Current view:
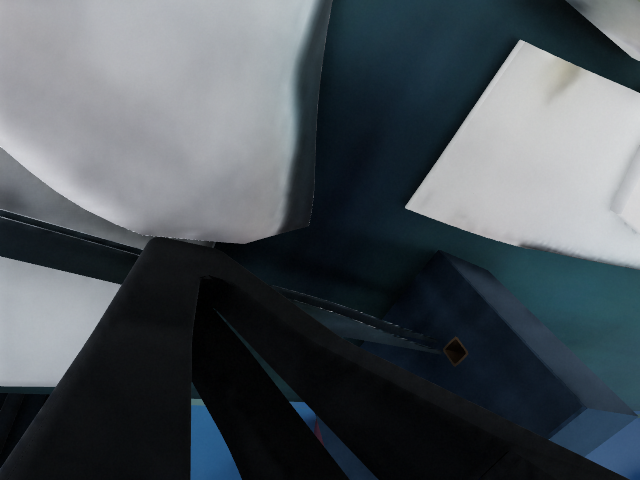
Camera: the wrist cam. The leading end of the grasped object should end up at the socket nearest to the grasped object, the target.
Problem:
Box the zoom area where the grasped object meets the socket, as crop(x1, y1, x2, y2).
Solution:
crop(350, 270, 500, 420)
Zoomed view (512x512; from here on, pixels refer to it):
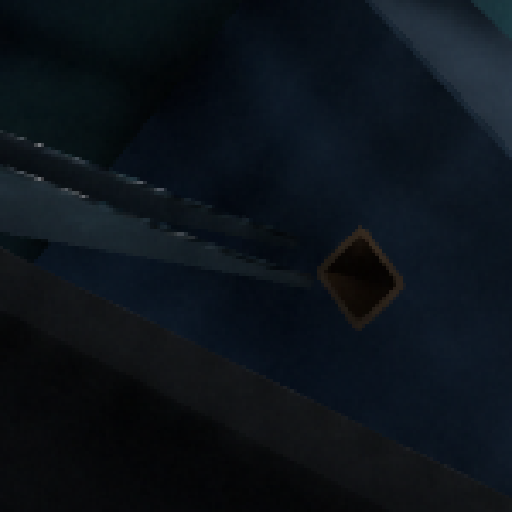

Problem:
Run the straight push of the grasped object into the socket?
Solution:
Not yet. Roll the grasped object 14 degrees counterclockwise, as seen from its back end. Shift the grasped object 4.5 mm toward the camera. Then push it straight in.
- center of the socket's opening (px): (359, 277)
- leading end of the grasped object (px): (302, 261)
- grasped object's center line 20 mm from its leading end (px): (136, 218)
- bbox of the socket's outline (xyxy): [322, 232, 398, 324]
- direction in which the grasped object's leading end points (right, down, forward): [0.82, 0.31, 0.48]
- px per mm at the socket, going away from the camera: 9.9
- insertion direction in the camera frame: [0.82, 0.30, 0.49]
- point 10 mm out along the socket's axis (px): (281, 259)
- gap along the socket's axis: 2.1 mm
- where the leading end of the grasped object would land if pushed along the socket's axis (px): (317, 265)
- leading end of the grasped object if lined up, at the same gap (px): (343, 274)
